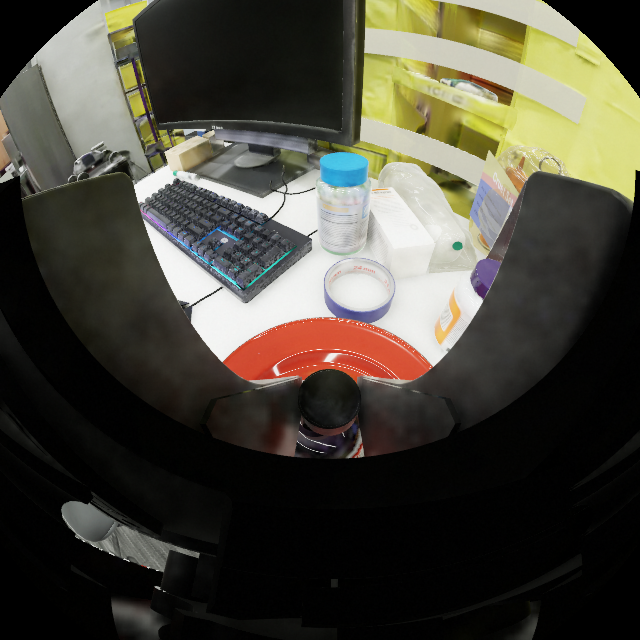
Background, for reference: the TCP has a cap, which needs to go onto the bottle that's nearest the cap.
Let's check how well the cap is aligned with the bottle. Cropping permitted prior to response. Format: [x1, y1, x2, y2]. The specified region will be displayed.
[260, 350, 390, 480]
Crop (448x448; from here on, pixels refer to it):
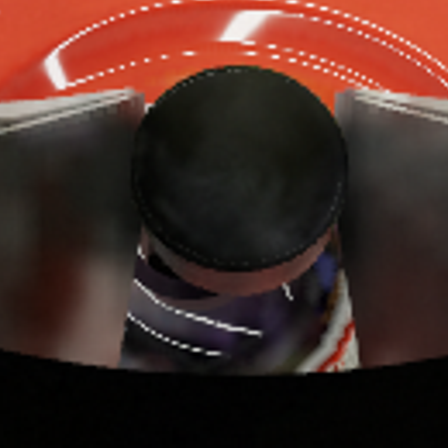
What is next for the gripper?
Move the cap 7.0 mm left and 2.4 mm down in the image. Then slide it straight on.
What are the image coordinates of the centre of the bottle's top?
[189, 224]
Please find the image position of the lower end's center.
[239, 201]
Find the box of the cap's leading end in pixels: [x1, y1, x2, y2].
[142, 111, 337, 295]
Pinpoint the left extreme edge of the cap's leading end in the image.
[141, 201]
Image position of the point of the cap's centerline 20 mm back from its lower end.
[240, 162]
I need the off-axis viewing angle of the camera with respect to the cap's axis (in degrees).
14 deg
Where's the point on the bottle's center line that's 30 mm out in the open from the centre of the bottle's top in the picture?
[176, 163]
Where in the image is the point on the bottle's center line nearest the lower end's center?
[188, 219]
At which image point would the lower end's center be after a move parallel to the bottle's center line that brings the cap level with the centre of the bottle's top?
[239, 207]
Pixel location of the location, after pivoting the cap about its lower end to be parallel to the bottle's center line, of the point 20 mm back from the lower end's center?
[239, 159]
